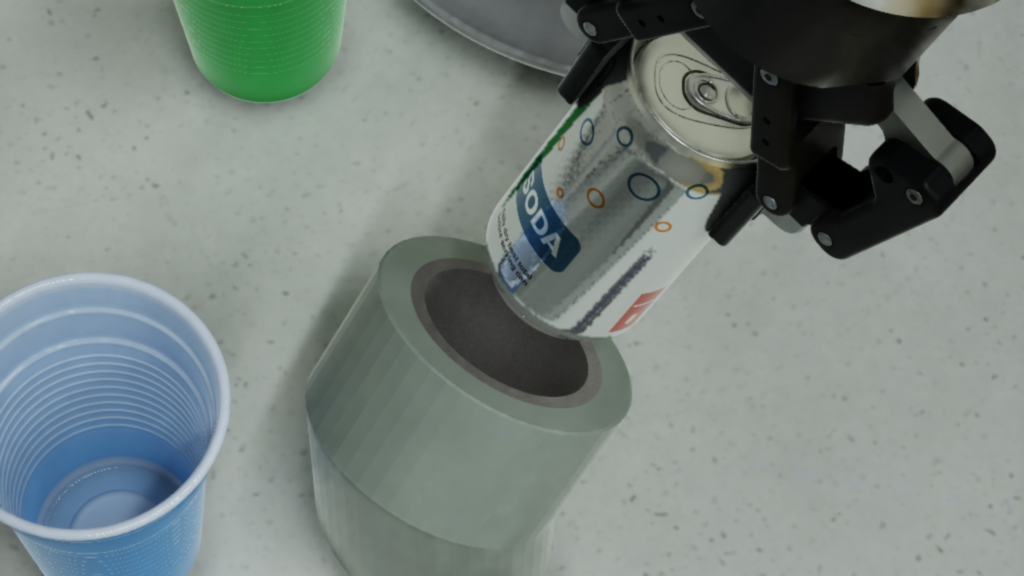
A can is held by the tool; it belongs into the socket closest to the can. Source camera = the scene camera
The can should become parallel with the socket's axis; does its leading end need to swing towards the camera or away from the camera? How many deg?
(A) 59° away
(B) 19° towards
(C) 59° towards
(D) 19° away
B
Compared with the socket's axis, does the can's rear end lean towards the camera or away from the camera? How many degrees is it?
19° towards
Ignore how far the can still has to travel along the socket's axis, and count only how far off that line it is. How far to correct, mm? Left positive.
3.2 mm
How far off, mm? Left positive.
-3.2 mm
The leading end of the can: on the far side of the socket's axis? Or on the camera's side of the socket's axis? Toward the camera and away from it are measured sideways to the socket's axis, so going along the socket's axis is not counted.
Camera's side
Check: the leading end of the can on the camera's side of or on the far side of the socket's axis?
Camera's side
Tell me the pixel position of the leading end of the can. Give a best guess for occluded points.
[555, 278]
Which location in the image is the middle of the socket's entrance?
[507, 331]
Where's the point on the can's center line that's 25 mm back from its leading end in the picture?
[590, 235]
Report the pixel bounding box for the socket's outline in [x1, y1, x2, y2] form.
[424, 269, 588, 396]
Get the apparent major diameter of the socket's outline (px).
186
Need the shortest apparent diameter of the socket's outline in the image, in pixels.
92
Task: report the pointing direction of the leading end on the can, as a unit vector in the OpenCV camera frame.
[-0.42, 0.52, 0.74]
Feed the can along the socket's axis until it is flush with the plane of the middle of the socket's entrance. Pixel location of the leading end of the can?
[508, 347]
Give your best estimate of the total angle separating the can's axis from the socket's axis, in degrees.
20
